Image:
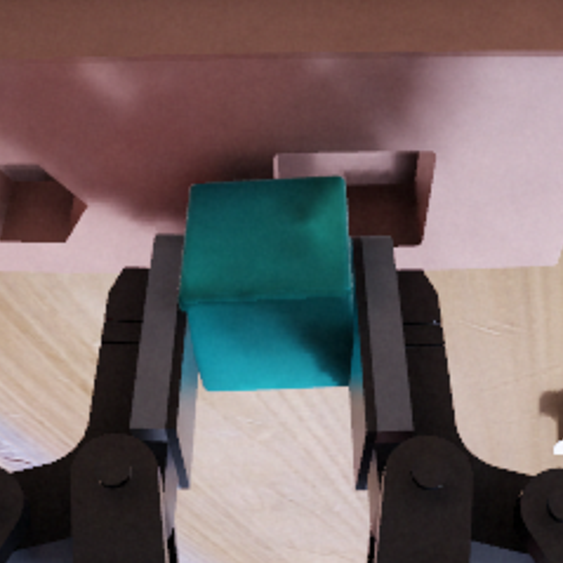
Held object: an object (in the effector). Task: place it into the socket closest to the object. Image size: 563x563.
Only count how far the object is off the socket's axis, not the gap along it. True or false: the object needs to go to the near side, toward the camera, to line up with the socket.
True

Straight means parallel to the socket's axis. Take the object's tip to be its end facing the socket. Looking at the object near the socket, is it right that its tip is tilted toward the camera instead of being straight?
No

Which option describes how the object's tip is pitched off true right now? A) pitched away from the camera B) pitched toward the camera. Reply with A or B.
A

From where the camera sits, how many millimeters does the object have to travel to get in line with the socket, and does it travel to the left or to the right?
14.2 mm, to the right

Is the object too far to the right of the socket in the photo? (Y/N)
N

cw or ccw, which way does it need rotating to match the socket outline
cw

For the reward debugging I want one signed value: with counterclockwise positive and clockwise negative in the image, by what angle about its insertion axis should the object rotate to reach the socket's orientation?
-3°

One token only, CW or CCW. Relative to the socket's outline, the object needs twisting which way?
CW

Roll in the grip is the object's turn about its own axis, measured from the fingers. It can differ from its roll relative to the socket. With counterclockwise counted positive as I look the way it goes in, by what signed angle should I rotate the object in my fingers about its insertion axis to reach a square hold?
-5°
